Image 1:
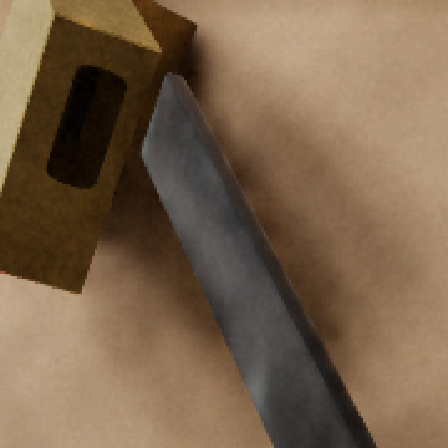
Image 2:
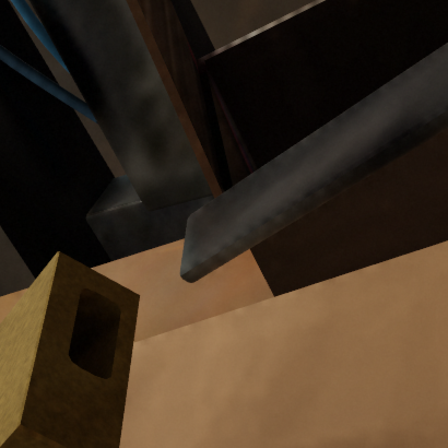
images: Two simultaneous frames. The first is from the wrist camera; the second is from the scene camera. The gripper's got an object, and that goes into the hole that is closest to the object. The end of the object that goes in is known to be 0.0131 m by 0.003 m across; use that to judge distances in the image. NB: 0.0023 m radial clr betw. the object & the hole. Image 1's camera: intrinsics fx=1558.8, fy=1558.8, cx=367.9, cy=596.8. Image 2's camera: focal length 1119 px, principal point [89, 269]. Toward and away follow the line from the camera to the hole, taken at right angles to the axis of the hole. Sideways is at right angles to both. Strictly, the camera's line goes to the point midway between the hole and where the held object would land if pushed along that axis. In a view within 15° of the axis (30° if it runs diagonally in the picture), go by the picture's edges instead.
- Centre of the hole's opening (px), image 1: [86, 128]
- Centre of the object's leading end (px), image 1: [160, 114]
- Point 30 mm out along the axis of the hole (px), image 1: [112, 195]
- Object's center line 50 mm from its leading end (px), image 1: [264, 325]
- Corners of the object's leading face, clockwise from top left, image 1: [164, 68], [185, 73], [157, 159], [137, 155]
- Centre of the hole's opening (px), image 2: [95, 332]
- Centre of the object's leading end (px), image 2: [188, 250]
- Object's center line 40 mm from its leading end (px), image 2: [391, 120]
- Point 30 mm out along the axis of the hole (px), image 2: [205, 208]
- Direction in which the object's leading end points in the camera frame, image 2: [-0.61, 0.42, 0.67]
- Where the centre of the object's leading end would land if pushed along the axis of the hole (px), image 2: [132, 311]
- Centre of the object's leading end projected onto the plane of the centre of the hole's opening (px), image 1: [144, 83]

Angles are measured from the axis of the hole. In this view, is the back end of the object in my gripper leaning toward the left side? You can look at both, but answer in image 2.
No

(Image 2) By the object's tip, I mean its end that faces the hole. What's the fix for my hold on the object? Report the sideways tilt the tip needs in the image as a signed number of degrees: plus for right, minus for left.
12°

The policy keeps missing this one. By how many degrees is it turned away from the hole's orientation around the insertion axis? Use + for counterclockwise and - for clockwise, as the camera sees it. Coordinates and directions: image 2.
4°

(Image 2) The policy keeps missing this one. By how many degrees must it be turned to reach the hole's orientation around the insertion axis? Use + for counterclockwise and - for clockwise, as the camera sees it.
-4°

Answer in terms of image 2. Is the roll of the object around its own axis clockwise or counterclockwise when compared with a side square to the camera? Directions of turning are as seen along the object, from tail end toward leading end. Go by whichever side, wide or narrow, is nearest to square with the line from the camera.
Counterclockwise

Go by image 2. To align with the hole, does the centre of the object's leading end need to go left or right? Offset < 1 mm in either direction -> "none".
Left

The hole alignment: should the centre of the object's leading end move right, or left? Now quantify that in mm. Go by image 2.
Left, 2.2 mm

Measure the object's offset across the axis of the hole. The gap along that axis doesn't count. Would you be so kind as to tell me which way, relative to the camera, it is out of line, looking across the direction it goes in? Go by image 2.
Away from the camera

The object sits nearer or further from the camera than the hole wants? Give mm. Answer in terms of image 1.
Nearer, 2.5 mm.
